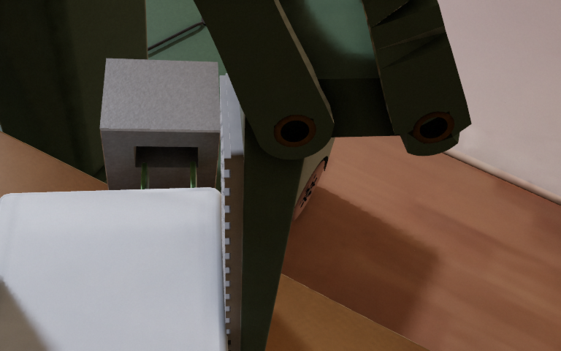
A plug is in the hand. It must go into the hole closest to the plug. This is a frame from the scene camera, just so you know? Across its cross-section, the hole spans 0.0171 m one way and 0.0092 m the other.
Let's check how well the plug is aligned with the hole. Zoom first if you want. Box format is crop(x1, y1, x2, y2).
crop(60, 100, 290, 330)
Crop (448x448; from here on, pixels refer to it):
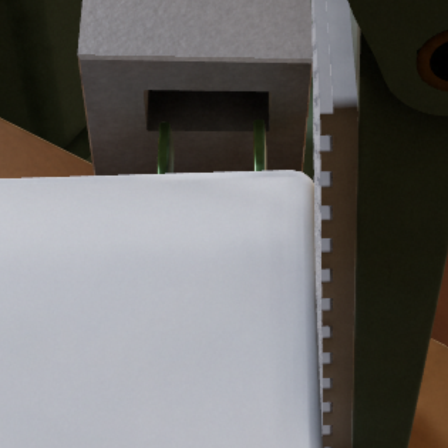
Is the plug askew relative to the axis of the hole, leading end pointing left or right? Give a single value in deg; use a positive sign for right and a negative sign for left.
0
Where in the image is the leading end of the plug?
(213,133)
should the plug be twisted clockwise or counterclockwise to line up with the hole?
clockwise
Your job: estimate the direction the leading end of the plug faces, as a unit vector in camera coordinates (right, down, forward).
[-0.08, -0.82, 0.57]
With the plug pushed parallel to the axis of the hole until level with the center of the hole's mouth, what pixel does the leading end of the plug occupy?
(213,122)
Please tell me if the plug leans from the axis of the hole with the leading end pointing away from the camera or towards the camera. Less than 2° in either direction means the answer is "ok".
ok
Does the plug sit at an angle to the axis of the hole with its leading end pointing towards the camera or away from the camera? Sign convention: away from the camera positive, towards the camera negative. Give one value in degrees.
-1
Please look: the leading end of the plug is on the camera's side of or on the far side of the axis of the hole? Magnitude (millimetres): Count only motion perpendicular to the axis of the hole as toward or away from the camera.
2.5 mm to the far side
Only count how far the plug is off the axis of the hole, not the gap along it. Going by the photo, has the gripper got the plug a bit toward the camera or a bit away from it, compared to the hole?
A bit away from the camera, 2.5 mm.
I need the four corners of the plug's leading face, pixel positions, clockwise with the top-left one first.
(159,121), (264,118), (266,144), (163,147)
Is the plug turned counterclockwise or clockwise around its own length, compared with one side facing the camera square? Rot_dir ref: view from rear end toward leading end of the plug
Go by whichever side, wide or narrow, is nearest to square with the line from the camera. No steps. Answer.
Counterclockwise
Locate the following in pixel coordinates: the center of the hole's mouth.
(208,111)
